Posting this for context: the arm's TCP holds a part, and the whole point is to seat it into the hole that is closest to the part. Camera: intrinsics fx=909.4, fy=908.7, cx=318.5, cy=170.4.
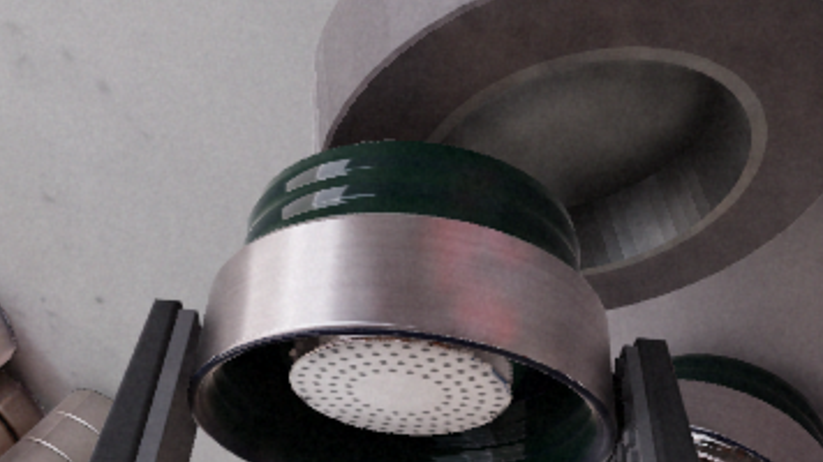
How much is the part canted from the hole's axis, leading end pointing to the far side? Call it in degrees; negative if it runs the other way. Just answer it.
-1

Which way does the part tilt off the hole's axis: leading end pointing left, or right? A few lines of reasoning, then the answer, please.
Leading end at (409, 241)
30 mm back along its center line: (398, 391)
If it were straight, that would be at (429, 388)
The difference has a component of 31.5 px left
At about 6.02 px/mm, that's 31.5 / 6.02 = 5.2 mm
Its back end leans asin(5.2 / 30) = 10° that way, so its leading end points right
Final answer: right

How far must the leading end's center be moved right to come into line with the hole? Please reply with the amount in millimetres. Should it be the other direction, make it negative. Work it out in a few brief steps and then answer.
Leading end at (409, 241), hole at (582, 180)
Gap along the axis ≈ 9.7 mm
Pushed straight in, it lands at (404, 201)
Its miss has a component of 178.6 px left
Scale that way ≈ 5.31 px/mm
Offset = 178.6 / 5.31 = 33.6 mm
Final answer: +33.6
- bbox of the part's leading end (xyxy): [251, 138, 575, 320]
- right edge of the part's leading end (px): (574, 232)
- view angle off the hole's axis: 52°
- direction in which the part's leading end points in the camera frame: [0.12, -0.79, 0.61]
